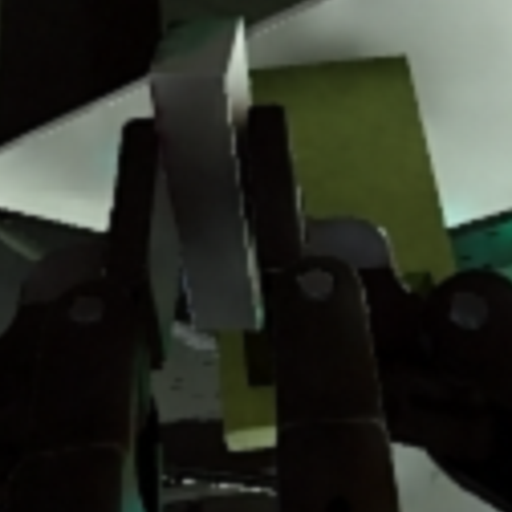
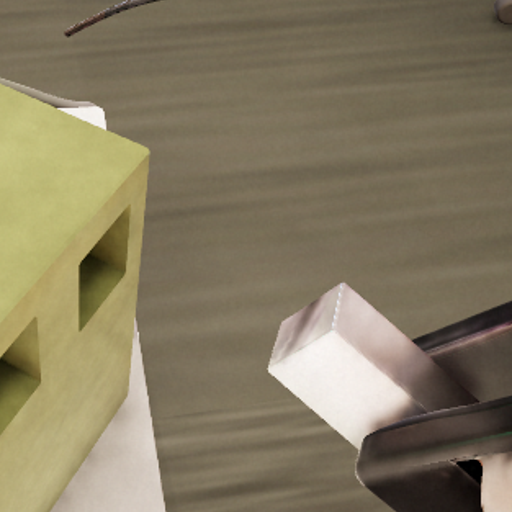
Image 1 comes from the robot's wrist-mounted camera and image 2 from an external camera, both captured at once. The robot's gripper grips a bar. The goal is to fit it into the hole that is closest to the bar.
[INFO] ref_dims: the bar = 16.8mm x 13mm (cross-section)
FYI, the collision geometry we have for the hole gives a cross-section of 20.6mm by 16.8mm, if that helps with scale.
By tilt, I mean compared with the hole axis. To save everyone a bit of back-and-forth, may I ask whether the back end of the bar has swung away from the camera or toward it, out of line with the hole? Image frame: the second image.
Away
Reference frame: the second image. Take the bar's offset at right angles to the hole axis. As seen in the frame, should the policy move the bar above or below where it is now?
Below
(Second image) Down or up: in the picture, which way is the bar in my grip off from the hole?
up
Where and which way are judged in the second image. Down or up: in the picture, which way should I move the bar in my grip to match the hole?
down
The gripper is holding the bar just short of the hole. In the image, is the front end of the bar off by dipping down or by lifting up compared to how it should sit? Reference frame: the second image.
up
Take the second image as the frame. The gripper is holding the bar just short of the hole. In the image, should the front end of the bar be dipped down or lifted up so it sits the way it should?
down
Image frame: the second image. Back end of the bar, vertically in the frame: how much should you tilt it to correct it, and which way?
14°, up
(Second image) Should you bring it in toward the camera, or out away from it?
In toward the camera
